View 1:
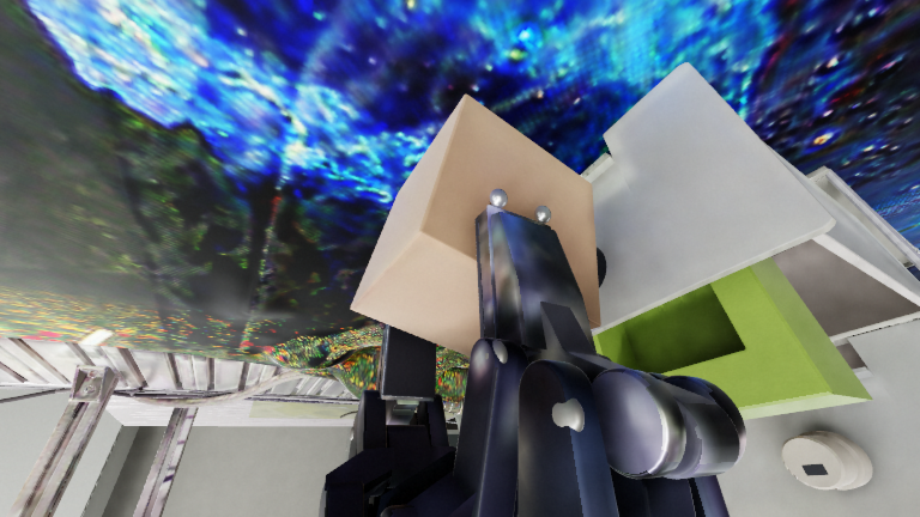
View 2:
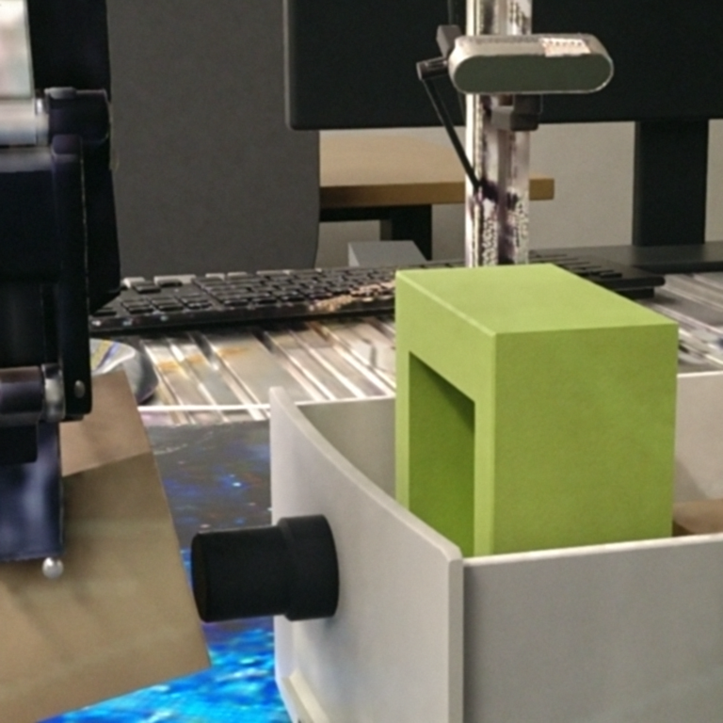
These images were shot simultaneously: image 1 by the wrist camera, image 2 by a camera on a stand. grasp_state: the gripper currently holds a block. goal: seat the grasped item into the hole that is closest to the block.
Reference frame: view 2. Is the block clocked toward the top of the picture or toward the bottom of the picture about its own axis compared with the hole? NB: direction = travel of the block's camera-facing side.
down
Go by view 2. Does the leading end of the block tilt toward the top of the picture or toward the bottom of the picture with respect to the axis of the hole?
up
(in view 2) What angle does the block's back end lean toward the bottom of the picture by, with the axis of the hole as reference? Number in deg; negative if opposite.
+12
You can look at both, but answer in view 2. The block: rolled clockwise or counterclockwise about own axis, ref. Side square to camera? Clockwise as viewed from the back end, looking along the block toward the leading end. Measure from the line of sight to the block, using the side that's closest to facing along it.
clockwise
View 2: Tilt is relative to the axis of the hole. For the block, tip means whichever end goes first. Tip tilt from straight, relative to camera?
5° toward the camera.
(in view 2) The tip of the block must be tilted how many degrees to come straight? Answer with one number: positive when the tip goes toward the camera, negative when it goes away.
-5°
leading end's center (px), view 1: (536, 277)
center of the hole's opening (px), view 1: (644, 307)
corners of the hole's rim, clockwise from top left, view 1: (580, 281), (676, 223), (746, 349), (613, 387)
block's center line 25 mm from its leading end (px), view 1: (485, 249)
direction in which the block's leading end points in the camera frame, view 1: [0.84, 0.43, 0.34]
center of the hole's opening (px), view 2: (439, 490)
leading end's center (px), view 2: (167, 512)
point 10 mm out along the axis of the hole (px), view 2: (402, 493)
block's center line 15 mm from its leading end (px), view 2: (109, 530)
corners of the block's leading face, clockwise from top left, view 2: (124, 367), (152, 449), (213, 668), (179, 565)
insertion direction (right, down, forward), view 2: [0.97, -0.06, 0.23]
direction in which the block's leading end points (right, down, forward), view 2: [0.95, -0.27, 0.15]
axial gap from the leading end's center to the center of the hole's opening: 71.1 mm
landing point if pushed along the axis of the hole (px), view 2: (439, 491)
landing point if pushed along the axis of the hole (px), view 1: (643, 307)
